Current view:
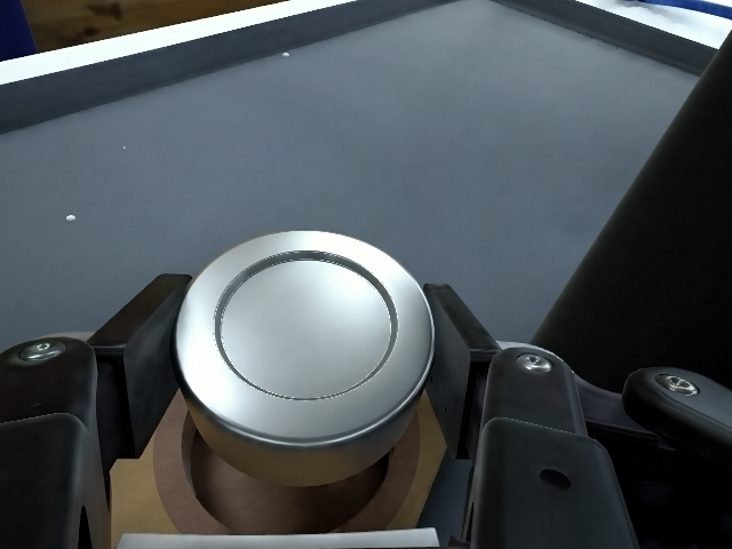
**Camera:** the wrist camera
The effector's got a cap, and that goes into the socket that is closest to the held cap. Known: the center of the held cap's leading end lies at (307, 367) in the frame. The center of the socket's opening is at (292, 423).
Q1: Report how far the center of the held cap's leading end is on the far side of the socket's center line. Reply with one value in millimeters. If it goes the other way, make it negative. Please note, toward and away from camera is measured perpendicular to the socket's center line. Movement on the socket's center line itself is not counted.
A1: 4.3
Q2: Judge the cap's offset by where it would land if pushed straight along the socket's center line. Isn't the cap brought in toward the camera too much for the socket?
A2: No
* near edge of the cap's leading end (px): (310, 487)
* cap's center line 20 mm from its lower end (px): (308, 320)
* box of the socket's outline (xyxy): [181, 336, 395, 542]
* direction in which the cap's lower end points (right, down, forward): [-0.11, 0.66, 0.74]
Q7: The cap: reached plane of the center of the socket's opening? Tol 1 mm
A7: no
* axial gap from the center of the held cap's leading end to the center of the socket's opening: 22.1 mm
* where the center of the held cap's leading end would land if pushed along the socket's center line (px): (306, 408)
